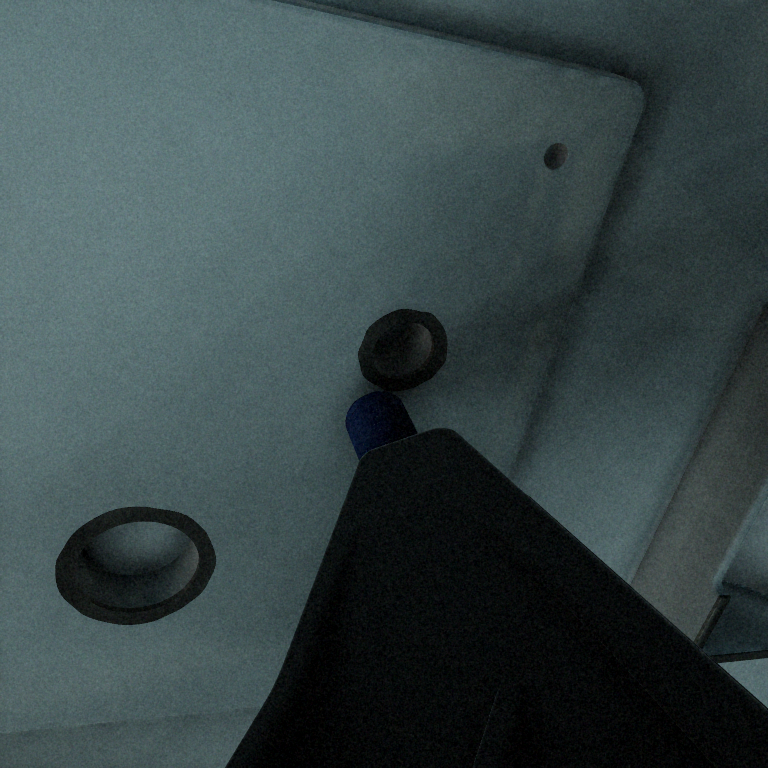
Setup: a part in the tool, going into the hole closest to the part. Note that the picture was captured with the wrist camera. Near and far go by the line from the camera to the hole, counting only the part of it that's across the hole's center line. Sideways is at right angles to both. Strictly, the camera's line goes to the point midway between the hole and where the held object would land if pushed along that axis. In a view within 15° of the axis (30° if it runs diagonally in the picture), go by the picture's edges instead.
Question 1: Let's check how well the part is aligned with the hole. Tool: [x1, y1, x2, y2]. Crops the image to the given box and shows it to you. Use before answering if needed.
[230, 290, 460, 520]
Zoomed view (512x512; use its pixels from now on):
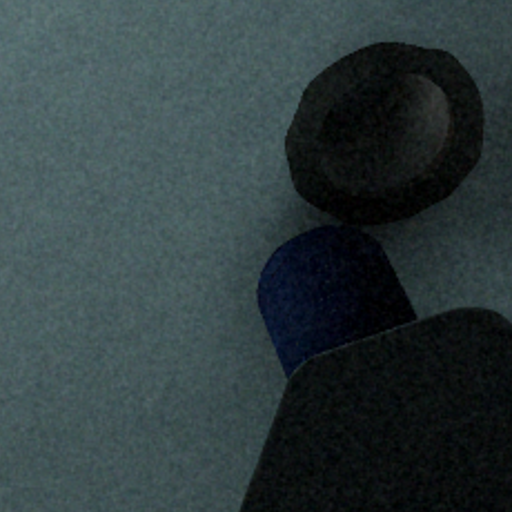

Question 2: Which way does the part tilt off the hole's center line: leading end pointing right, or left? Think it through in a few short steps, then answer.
Leading end at (321, 278)
10 mm back along its center line: (363, 377)
If it were straight, that would be at (372, 374)
The difference has a component of 9.0 px left
At about 18.04 px/mm, that's 9.0 / 18.04 = 0.5 mm
Its rear end leans asin(0.5 / 10) = 3° that way, so its leading end points right
=> Right

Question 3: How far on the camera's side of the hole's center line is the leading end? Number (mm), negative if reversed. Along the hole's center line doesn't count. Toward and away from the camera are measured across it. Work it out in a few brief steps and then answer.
Leading end at (321, 278), hole at (386, 136)
Gap along the axis ≈ 5.1 mm
Pushed straight in, it lands at (297, 234)
Its miss has a component of 37.5 px away from the camera
Scale that way ≈ 13.24 px/mm
Offset = 37.5 / 13.24 = 2.8 mm
=> -2.8

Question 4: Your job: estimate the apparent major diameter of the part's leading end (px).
137 px

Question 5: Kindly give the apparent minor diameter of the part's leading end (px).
110 px

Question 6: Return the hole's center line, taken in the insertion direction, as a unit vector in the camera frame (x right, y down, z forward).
[-0.30, -0.50, 0.81]

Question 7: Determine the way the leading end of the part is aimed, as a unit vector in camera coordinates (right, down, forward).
[-0.25, -0.52, 0.82]
